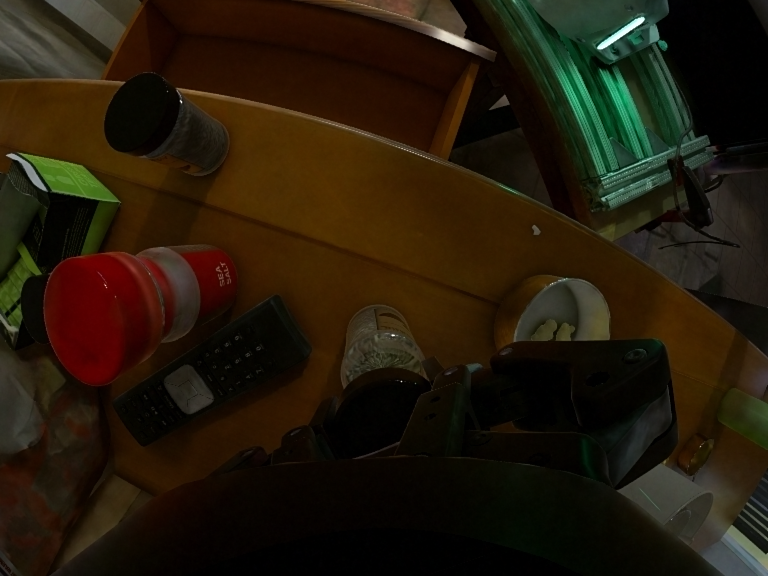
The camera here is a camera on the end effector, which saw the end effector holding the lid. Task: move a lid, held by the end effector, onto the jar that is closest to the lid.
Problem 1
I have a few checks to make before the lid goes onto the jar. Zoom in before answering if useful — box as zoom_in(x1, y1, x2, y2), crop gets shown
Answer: zoom_in(250, 300, 480, 530)
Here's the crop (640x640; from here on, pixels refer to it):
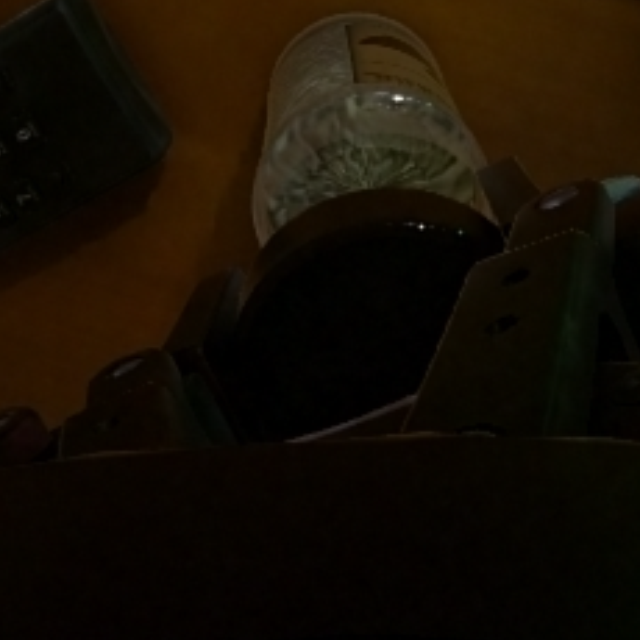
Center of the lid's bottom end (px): (386, 321)
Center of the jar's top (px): (374, 210)
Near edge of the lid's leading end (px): (365, 187)
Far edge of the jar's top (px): (390, 313)
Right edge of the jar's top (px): (493, 190)
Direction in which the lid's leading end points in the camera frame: [-0.05, -0.14, 0.99]
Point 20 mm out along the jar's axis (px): (382, 259)
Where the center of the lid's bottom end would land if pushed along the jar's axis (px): (373, 233)
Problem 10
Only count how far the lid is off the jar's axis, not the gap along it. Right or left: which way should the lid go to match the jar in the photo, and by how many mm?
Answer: Right, 0.8 mm
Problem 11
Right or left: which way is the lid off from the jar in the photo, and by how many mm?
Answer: Left, 0.8 mm
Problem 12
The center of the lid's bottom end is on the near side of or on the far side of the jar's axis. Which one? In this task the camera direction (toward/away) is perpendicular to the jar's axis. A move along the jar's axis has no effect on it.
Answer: Far side
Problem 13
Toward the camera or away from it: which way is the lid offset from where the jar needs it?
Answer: Away
